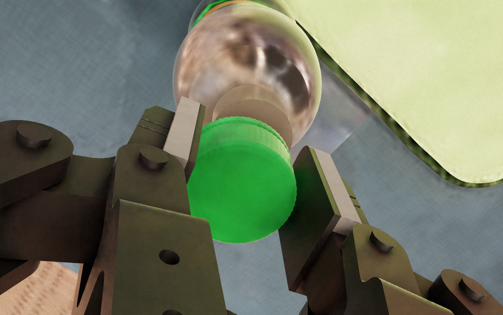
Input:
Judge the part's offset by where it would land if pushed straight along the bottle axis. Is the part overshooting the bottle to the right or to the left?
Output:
left
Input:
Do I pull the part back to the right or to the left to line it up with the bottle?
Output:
right
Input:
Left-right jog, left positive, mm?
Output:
-5 mm
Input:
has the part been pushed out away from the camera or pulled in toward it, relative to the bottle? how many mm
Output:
pushed out away from the camera, 2 mm
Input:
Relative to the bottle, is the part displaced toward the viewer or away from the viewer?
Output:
Away from the viewer
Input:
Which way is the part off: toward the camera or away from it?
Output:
Away from the camera, 2 mm.
